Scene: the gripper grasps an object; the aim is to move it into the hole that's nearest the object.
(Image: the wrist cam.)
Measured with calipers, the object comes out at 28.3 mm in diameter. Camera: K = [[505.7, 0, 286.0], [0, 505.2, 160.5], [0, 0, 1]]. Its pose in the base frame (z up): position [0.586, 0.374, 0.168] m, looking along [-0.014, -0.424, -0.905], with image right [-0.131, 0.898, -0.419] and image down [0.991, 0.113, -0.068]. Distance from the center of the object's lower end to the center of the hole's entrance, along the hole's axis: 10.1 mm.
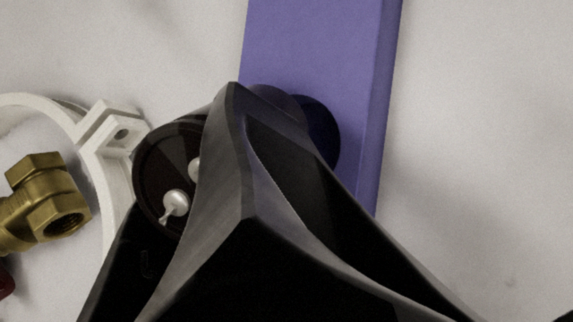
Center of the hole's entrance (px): [291, 145]
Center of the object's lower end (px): [264, 130]
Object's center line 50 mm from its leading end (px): [186, 189]
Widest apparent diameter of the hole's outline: 103 px
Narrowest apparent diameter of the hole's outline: 93 px
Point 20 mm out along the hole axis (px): [262, 138]
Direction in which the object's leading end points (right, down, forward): [0.29, -0.30, 0.91]
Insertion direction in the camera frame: [0.42, 0.07, 0.91]
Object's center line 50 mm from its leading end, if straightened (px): [155, 101]
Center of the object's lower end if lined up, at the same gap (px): [277, 142]
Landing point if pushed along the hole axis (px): [278, 134]

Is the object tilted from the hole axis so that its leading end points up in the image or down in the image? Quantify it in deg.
Up, 19°

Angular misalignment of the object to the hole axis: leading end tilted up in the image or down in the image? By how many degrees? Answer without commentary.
Up, 19°

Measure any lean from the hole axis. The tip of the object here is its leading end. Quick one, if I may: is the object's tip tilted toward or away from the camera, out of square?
Away

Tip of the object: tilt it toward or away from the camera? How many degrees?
Toward, 12°

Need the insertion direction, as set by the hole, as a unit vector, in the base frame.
[0.00, 0.00, -1.00]

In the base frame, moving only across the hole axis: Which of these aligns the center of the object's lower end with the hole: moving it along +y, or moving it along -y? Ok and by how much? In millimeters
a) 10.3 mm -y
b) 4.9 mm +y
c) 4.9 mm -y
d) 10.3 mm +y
b

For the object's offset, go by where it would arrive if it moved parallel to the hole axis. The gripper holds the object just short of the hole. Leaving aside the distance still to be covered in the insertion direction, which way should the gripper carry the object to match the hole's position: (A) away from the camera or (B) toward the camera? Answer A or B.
B

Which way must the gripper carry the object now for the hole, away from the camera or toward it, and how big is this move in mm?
Toward the camera, 5.3 mm.

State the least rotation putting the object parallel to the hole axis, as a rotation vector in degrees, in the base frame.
[9, -21, 0]
